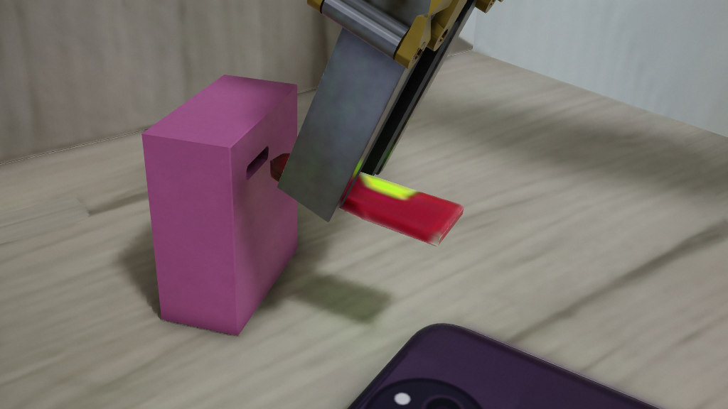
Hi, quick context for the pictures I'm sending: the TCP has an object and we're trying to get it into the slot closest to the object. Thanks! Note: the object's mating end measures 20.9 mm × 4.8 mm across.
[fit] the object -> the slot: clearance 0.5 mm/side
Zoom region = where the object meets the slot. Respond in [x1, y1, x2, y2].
[180, 60, 460, 340]
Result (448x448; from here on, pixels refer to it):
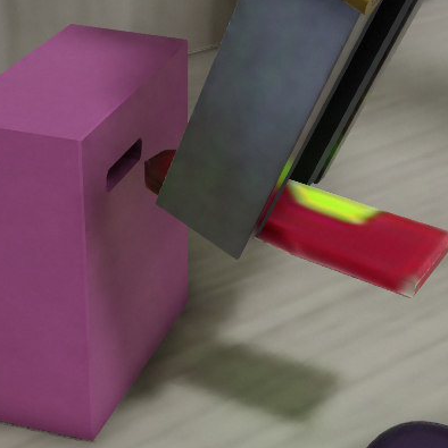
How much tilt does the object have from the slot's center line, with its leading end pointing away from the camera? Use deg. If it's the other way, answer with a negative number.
6.4
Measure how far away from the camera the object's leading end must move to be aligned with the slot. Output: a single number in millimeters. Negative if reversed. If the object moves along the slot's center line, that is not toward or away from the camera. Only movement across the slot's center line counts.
0.8
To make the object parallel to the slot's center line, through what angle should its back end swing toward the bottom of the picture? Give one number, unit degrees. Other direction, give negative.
-9.5
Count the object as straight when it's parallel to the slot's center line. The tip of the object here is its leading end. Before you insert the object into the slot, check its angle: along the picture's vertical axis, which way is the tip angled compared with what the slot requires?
Up
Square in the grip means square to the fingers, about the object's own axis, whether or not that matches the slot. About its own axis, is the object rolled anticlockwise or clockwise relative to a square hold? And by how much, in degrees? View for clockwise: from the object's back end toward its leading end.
1.9° anticlockwise
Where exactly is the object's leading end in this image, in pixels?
[150, 162]
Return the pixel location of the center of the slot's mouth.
[124, 164]
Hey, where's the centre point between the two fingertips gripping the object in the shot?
[248, 182]
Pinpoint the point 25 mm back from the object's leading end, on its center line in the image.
[245, 196]
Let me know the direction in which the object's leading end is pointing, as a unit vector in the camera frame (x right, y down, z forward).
[-0.89, -0.32, 0.31]
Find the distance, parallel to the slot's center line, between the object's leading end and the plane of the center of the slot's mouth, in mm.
6.4 mm
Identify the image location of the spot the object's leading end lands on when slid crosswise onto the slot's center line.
[150, 168]
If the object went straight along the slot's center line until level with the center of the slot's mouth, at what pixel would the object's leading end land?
[124, 158]
